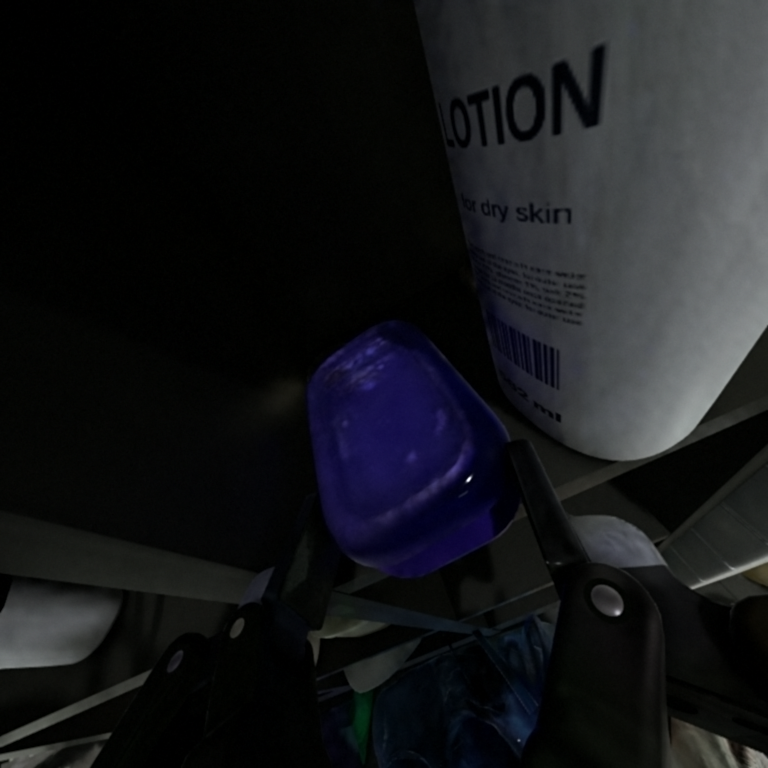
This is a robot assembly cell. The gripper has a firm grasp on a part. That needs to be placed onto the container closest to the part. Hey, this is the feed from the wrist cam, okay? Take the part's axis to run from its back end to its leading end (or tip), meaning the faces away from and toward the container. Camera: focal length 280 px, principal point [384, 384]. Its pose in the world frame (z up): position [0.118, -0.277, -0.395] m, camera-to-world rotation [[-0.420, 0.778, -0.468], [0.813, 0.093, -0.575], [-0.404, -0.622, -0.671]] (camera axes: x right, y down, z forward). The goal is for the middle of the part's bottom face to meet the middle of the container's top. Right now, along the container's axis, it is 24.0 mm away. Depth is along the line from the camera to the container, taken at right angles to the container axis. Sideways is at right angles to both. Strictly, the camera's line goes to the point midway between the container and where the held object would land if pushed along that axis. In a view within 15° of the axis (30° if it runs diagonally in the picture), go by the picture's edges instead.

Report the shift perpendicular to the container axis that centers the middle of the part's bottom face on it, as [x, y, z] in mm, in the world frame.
[-0.6, 0.2, 0.0]
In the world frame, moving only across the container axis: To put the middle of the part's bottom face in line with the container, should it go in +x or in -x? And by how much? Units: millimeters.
-x, 0.6 mm
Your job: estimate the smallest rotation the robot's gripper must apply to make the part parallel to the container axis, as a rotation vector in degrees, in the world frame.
[-4, -4, 0]
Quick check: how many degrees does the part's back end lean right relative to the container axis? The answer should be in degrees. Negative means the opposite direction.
-5
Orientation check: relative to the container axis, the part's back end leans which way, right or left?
Left
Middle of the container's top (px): [404, 440]
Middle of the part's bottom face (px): [384, 414]
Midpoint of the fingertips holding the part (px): [413, 469]
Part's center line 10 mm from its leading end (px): [373, 402]
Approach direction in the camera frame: [0.40, 0.62, 0.67]
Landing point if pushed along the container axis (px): [404, 441]
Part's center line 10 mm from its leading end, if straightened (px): [375, 401]
